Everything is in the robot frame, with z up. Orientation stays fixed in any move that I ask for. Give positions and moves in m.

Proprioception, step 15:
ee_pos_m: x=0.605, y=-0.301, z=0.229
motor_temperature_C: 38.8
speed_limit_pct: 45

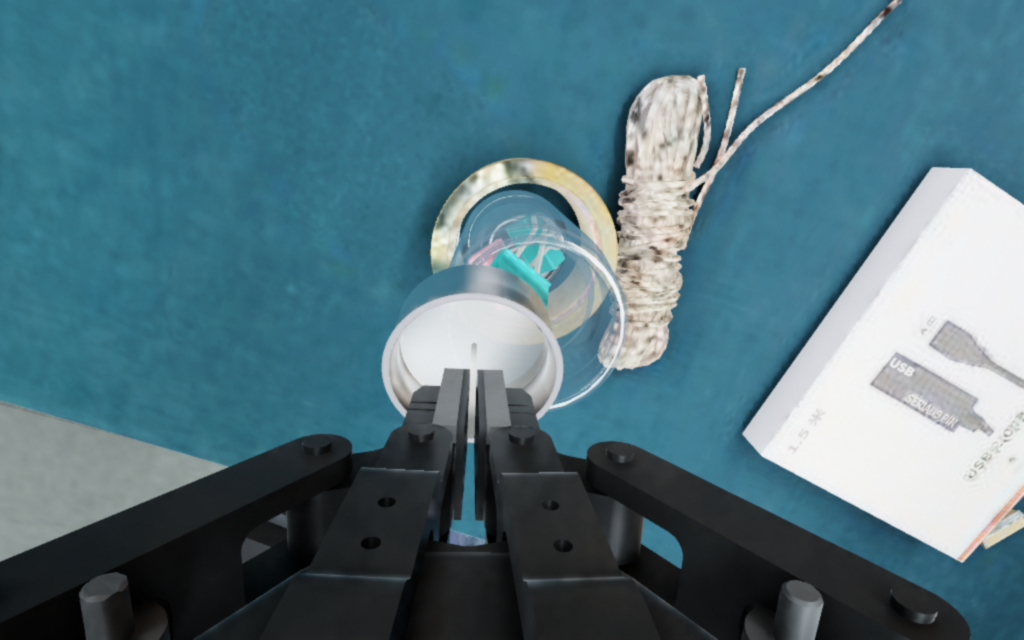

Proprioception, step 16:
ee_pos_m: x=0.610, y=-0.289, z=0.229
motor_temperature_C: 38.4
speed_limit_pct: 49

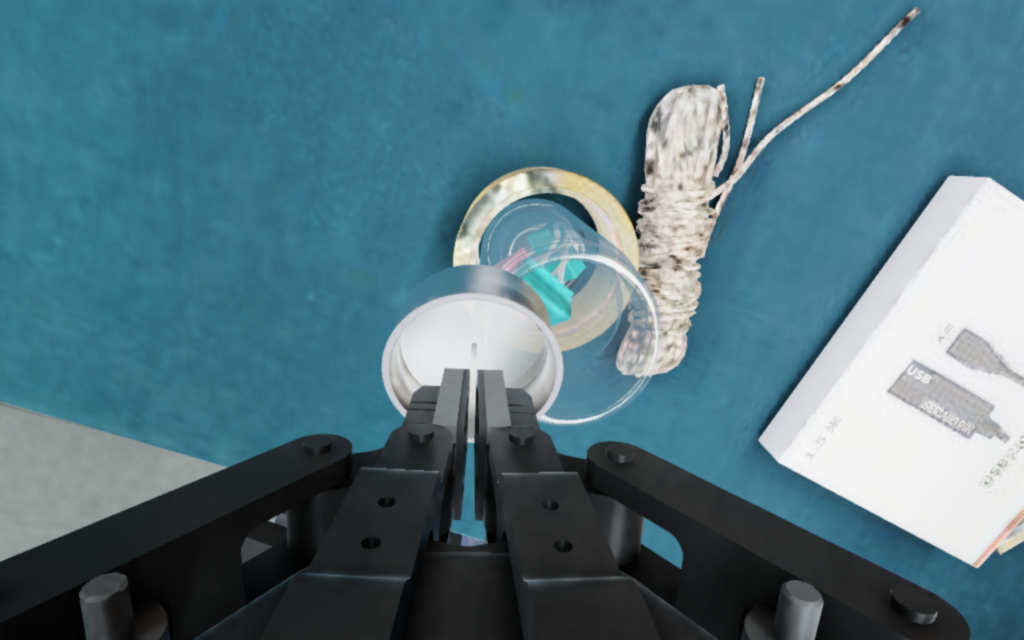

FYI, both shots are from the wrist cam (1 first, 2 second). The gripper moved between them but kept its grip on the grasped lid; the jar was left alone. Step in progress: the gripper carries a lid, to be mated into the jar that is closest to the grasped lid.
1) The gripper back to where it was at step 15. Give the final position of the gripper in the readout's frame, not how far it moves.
x=0.605, y=-0.301, z=0.229
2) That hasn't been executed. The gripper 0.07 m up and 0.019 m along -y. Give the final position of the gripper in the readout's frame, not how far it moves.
x=0.610, y=-0.308, z=0.299
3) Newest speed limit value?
49%
